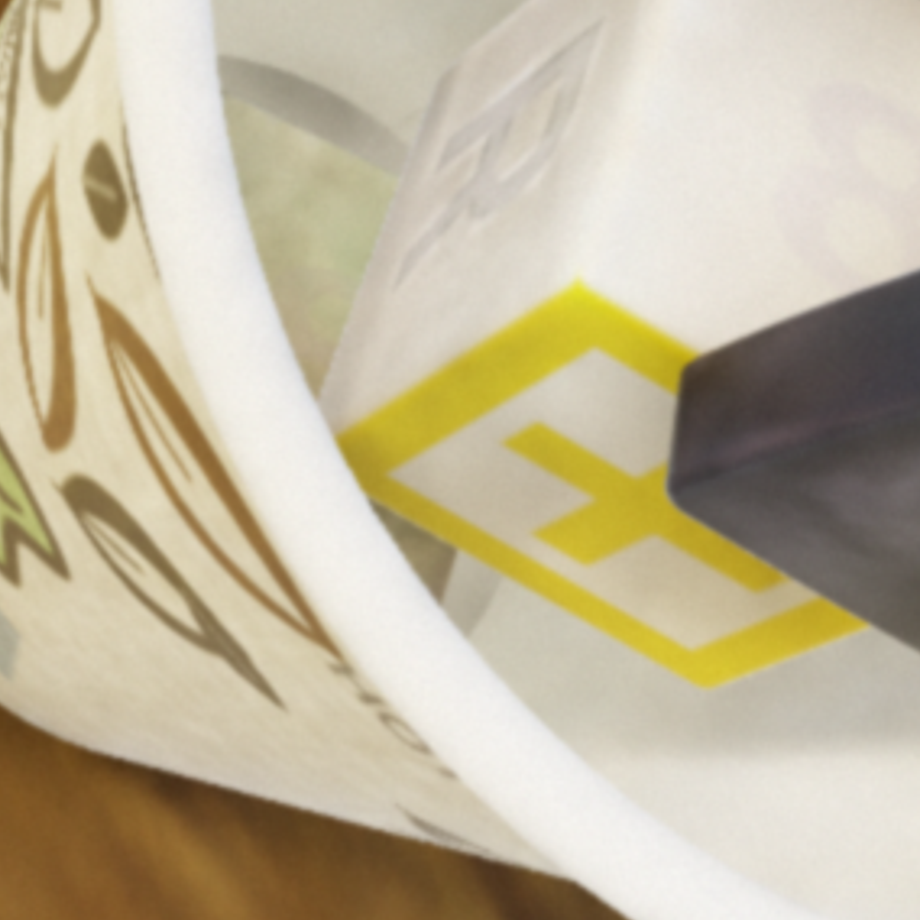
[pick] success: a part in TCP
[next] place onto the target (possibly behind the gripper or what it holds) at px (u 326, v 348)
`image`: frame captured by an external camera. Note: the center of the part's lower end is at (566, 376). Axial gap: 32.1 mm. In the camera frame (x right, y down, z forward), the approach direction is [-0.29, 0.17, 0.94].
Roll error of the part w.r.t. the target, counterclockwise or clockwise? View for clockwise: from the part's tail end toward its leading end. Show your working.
Across its leading end, its midline runs from (365, 256) to (761, 493)
Matched to the target, that would run from (359, 275) to (766, 474)
So it's rolled about 5° clockwise
Answer: Clockwise
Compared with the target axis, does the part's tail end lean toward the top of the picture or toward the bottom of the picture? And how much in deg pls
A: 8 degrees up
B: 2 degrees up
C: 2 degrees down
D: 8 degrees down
A
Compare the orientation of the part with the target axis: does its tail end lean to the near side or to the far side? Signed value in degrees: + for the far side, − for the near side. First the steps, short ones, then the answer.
Leading end at (566, 376)
20 mm back along its center line: (773, 254)
If it were straight, that would be at (749, 319)
The difference has a component of 51.4 px to the far side
At about 15.94 px/mm, that's 51.4 / 15.94 = 3.2 mm
Its tail end leans asin(3.2 / 20) = 9° that way, so its leading end points to the near side
Answer: +9
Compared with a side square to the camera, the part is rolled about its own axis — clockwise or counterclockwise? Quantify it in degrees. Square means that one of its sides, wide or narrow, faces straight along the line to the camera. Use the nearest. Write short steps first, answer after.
Across its leading end, its midline runs from (365, 256) to (761, 493)
Square to the camera, that would run from (438, 171) to (697, 587)
So it's rolled about 34° counterclockwise
Answer: 34 degrees counterclockwise
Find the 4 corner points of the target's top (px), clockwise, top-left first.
(211, 77), (565, 248), (442, 622), (70, 456)
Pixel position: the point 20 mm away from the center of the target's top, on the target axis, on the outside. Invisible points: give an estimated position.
(451, 298)
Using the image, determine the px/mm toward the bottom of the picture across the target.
13.9
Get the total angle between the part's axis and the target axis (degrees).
12
